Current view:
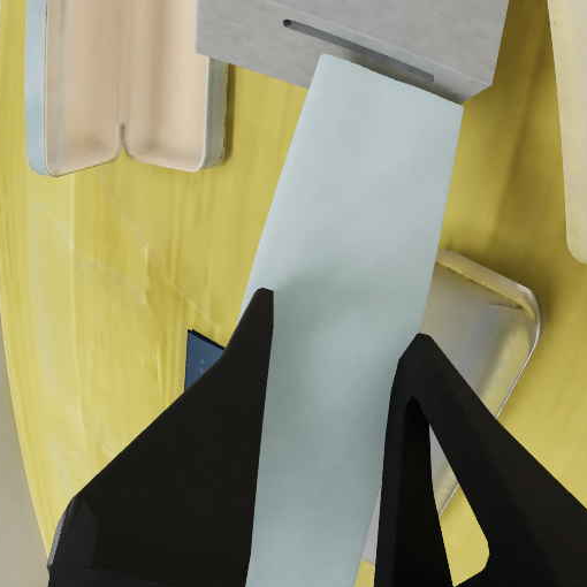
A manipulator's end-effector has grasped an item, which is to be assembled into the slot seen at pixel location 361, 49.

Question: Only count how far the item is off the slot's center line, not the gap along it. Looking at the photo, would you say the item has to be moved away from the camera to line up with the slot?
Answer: No
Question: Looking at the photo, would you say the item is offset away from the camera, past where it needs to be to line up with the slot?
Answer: Yes
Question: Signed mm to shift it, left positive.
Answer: 11 mm
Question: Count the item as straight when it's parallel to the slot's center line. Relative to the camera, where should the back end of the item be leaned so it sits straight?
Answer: Away from the camera
